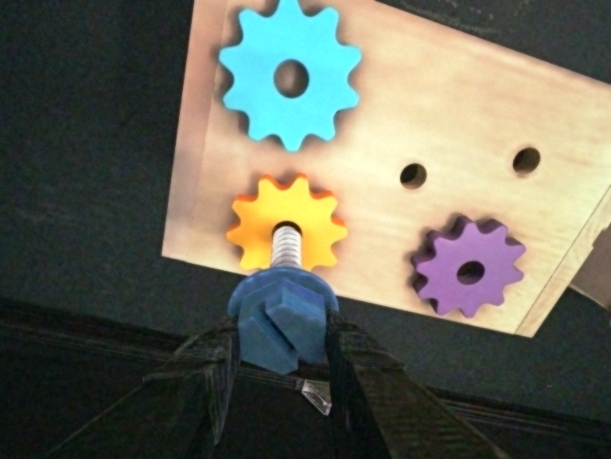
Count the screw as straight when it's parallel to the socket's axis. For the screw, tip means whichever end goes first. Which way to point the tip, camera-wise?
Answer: Away from the camera.
